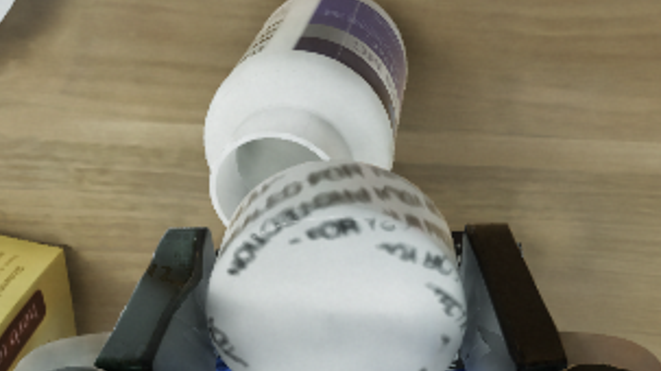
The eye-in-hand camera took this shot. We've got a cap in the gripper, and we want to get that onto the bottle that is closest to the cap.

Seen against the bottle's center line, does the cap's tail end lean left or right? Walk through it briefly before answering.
Leading end at (339, 260)
10 mm back along its center line: (338, 297)
If it were straight, that would be at (330, 297)
The difference has a component of 8.0 px right
At about 6.47 px/mm, that's 8.0 / 6.47 = 1.2 mm
Its tail end leans asin(1.2 / 10) = 7° that way, so its leading end points left
Answer: Right

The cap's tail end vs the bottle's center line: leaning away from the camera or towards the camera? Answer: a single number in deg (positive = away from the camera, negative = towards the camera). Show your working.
Leading end at (339, 260)
10 mm back along its center line: (338, 297)
If it were straight, that would be at (330, 297)
The difference has a component of 2.9 px towards the camera
At about 4.98 px/mm, that's 2.9 / 4.98 = 0.6 mm
Its tail end leans asin(0.6 / 10) = 3° that way, so its leading end points away from the camera
Answer: -3

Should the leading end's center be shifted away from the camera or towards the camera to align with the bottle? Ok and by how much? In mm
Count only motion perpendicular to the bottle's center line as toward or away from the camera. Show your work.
Leading end at (339, 260), bottle at (278, 197)
Gap along the axis ≈ 33.5 mm
Pushed straight on, it lands at (363, 164)
Its miss has a component of 59.4 px towards the camera
Scale that way ≈ 4.1 px/mm
Offset = 59.4 / 4.1 = 14.5 mm
Answer: Away, 14.5 mm

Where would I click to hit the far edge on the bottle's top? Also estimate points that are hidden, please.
(262, 251)

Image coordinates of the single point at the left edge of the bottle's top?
(210, 173)

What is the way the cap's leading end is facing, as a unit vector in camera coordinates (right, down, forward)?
[0.02, -0.60, 0.80]
